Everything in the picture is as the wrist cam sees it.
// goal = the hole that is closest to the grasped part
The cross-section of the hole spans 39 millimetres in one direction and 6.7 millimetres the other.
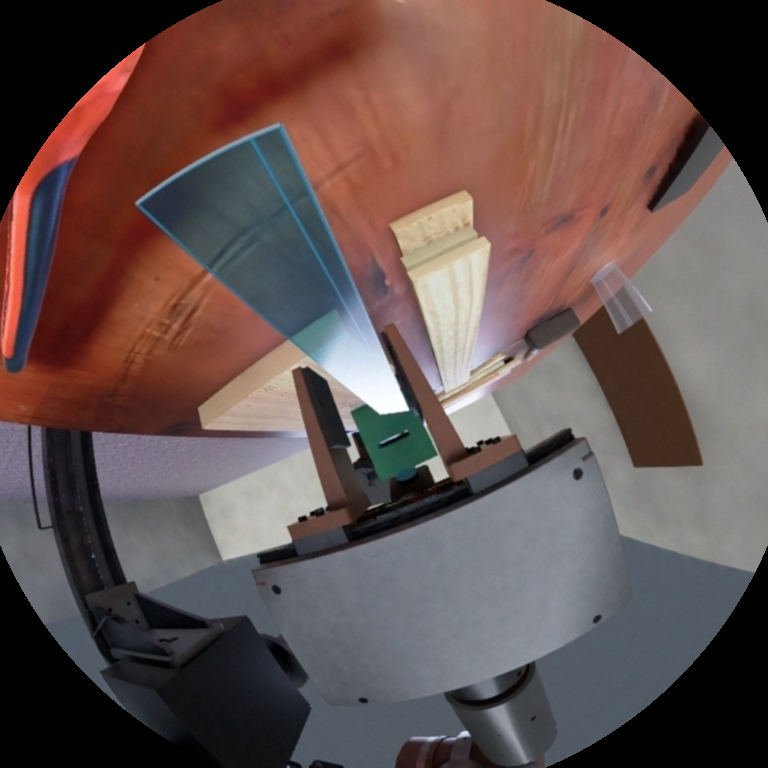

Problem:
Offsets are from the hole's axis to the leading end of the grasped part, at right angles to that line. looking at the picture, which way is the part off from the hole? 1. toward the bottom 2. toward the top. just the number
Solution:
2

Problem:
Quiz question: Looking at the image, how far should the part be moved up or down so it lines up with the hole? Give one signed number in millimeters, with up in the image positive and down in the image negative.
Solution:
-32.0 mm

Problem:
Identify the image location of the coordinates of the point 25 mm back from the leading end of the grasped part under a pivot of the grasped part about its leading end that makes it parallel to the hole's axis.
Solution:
(391, 408)

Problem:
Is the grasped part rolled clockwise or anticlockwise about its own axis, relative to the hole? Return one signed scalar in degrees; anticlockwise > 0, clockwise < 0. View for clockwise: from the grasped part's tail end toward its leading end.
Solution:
-18

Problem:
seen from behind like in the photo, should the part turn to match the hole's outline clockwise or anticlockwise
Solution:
anticlockwise

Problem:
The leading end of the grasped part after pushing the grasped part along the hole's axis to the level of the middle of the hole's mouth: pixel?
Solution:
(394, 412)

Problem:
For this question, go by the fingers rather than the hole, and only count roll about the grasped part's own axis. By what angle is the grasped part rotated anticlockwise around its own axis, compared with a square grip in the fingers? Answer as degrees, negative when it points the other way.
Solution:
-16

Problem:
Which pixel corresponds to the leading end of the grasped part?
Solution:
(394, 411)

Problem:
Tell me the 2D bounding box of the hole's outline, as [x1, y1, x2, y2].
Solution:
[377, 429, 409, 449]

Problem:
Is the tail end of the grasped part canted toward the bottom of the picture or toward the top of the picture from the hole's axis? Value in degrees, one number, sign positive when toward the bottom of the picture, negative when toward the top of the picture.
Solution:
0

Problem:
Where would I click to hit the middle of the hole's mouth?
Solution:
(393, 439)

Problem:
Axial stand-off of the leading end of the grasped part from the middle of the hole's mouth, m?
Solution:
Hard to tell from nearly end-on: probably 0.0000 to 0.0190 m. A look from the side would settle it.
